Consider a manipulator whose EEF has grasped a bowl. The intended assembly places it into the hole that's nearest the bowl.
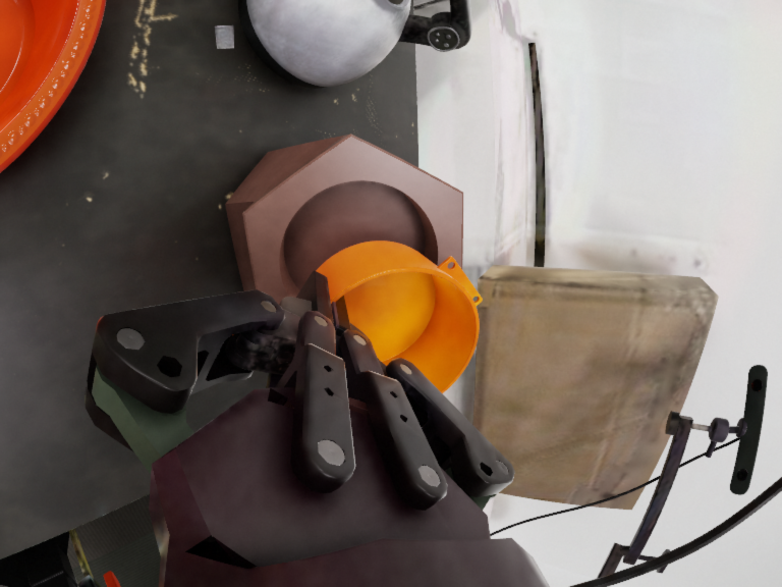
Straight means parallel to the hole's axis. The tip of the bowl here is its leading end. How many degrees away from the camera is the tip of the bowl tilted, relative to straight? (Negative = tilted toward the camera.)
-7°
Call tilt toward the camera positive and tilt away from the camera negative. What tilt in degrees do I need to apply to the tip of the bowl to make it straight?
-7°
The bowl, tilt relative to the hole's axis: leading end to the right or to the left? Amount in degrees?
6° left
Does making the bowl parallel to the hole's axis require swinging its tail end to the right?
No
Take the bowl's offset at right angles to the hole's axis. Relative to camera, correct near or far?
Near
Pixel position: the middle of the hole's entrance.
(360, 262)
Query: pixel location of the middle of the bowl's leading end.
(370, 307)
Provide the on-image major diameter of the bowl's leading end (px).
140
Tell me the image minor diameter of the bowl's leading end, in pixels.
117
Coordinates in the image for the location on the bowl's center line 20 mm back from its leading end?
(381, 327)
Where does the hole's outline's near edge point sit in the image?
(335, 184)
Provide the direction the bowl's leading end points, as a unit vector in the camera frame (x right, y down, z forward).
[-0.31, -0.46, 0.83]
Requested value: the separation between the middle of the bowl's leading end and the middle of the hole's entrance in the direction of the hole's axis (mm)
7.7
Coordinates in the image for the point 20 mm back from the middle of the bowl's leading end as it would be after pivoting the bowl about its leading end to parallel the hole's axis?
(376, 325)
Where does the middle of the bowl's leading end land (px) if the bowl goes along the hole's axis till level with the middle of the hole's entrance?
(368, 302)
